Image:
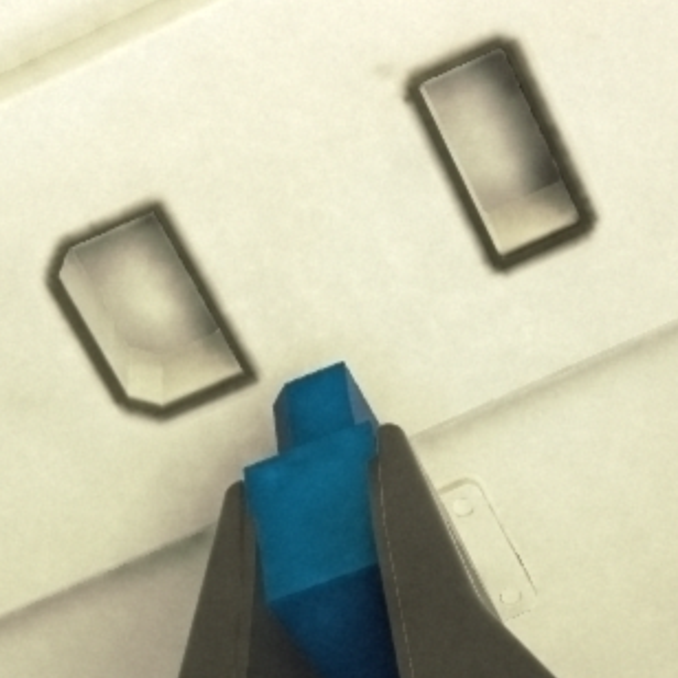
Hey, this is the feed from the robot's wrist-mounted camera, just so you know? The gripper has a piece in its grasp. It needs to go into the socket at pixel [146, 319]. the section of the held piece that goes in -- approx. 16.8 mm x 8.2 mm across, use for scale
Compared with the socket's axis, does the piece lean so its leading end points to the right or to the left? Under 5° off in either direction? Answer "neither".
neither
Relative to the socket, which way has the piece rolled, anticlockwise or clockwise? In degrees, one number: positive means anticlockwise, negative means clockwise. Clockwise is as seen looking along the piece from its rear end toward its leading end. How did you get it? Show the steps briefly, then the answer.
Across its leading end, its midline runs from (297, 446) to (376, 417)
Matched to the socket, that would run from (298, 446) to (376, 416)
So it's rolled about 1° clockwise
Answer: -1
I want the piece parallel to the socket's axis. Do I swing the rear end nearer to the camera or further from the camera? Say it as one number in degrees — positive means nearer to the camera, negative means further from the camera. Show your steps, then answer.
Leading end at (337, 431)
20 mm back along its center line: (365, 596)
If it were straight, that would be at (359, 546)
The difference has a component of 54.9 px further from the camera
At about 9.76 px/mm, that's 54.9 / 9.76 = 5.6 mm
Its rear end leans asin(5.6 / 20) = 16° that way, so its leading end points nearer to the camera
Answer: 16
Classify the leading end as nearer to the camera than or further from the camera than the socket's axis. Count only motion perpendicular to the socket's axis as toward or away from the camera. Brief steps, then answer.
Leading end at (337, 431), socket at (146, 319)
Gap along the axis ≈ 12.0 mm
Pushed straight in, it lands at (325, 371)
Its miss has a component of 73.6 px further from the camera
Scale that way ≈ 9.13 px/mm
Offset = 73.6 / 9.13 = 8.1 mm
Answer: further
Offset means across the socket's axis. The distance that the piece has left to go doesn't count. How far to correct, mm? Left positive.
16.7 mm
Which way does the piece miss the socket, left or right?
right
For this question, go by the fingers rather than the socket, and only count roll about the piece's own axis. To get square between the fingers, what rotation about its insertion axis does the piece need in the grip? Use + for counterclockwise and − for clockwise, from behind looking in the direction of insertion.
2°
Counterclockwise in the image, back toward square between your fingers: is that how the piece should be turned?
Yes
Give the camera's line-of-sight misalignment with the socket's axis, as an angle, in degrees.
27°
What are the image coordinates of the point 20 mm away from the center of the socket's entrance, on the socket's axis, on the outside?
(151, 420)
